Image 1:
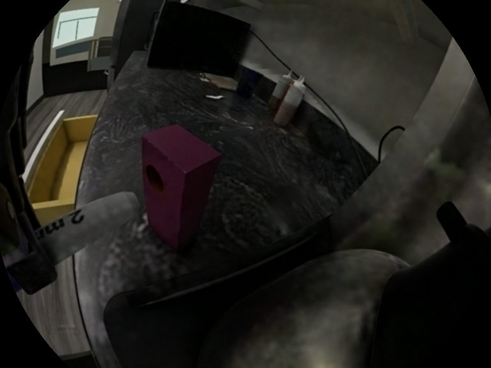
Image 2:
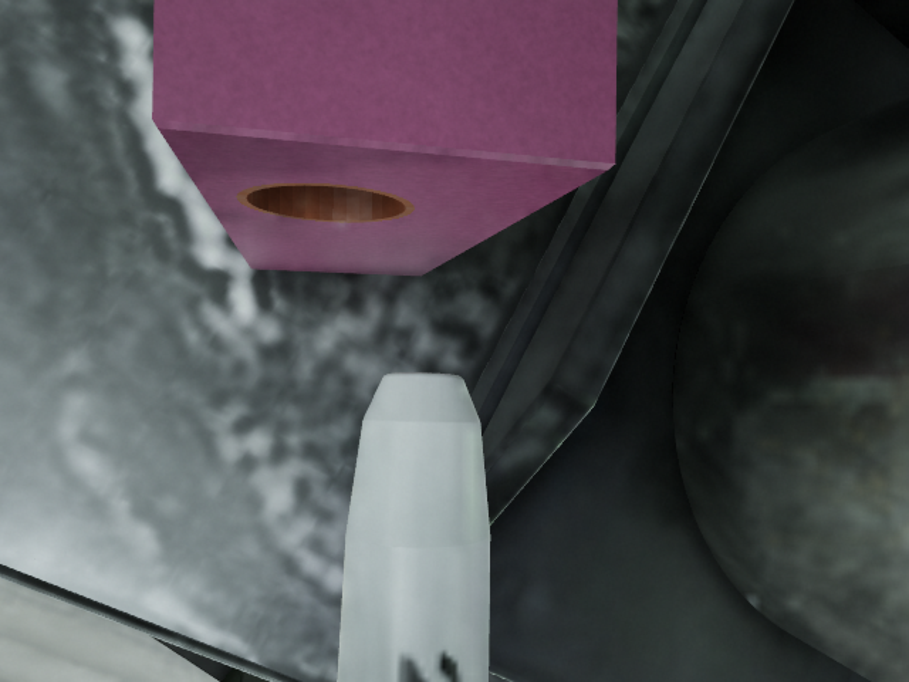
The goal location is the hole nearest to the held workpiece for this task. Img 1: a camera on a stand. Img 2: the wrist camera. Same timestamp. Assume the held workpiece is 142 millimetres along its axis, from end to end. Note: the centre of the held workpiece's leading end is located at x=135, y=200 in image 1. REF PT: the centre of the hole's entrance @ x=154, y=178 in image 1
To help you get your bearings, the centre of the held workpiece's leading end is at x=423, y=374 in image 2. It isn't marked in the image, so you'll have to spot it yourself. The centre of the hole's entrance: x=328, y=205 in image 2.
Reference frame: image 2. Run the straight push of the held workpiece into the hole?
No. Swing the held workpiece's rear end 6° farther from the camera, pivoting on its leading end. Shift the held workpiece 13.3 mm left and 4.7 mm farther from the camera. Then slide it straight in.
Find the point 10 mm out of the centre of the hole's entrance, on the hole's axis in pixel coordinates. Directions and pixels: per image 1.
x=142, y=185
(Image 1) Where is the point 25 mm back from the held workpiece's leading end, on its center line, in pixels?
x=99, y=218
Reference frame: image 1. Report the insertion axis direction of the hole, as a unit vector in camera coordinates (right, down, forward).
[0.50, -0.43, 0.75]
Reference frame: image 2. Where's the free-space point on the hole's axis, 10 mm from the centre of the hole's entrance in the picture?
x=327, y=276
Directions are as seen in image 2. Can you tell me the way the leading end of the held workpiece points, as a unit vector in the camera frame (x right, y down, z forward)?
[0.01, -0.99, 0.12]
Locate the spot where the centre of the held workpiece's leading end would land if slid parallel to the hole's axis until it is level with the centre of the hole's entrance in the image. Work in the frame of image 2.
x=425, y=201
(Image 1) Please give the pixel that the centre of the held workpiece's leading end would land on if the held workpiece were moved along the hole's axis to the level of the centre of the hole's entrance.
x=165, y=182
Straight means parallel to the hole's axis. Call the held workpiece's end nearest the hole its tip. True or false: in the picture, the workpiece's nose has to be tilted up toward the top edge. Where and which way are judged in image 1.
True
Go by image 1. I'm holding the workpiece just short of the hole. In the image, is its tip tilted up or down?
Down
